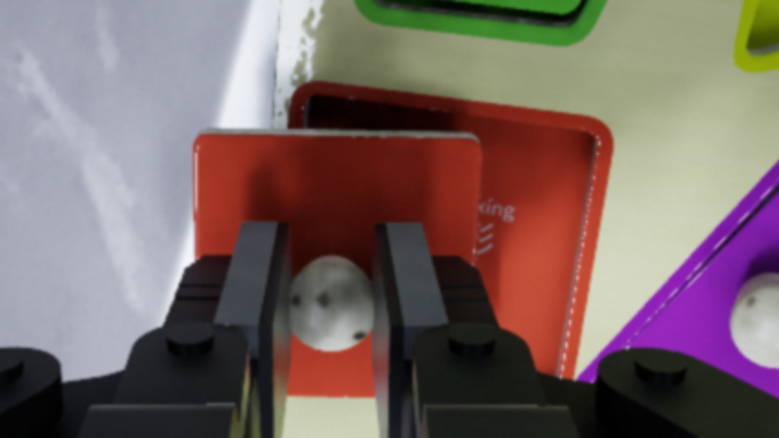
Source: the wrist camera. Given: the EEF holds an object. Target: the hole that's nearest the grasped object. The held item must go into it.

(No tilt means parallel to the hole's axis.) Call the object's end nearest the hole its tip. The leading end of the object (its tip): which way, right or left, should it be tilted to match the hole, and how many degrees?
Right, 8.5°
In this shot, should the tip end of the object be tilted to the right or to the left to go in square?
It should be tilted to the right.
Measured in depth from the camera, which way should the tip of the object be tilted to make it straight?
Toward the camera
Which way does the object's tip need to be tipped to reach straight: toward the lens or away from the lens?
Toward the lens, by 5.6°.
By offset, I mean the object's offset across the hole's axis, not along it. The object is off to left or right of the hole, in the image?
Left
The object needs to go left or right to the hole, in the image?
Right
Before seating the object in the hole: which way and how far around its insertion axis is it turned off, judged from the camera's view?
counterclockwise 4.2°
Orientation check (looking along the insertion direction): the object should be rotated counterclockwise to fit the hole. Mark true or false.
False
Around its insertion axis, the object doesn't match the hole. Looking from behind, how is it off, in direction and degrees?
Counter-clockwise by 4.2°
